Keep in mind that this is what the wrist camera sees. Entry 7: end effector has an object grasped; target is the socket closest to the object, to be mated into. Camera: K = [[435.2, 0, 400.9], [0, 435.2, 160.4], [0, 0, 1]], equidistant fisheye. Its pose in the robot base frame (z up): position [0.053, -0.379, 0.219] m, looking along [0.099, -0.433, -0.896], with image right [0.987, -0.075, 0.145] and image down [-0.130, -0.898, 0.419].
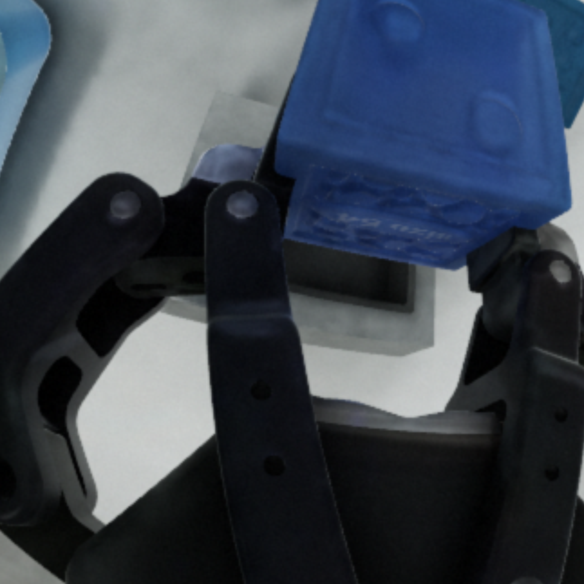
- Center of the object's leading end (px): (376, 168)
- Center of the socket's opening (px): (342, 222)
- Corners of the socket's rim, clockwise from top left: (284, 143), (411, 177), (407, 305), (256, 277)
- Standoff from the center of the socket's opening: 40.4 mm
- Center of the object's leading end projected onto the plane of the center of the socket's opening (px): (339, 222)
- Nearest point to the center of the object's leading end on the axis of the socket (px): (380, 168)
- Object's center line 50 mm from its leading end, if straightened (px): (459, 50)

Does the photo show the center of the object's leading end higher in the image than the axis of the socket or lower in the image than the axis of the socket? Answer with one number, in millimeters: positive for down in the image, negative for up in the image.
0.5

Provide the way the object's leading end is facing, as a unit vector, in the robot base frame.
[-0.28, -0.73, -0.62]

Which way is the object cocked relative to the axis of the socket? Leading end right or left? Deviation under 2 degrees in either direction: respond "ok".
Right

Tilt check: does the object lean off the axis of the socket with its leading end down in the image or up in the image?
Up

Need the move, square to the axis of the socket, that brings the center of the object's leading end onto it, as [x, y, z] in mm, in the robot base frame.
[1.1, -0.2, -0.5]
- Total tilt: 8 degrees
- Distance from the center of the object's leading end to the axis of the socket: 1.2 mm
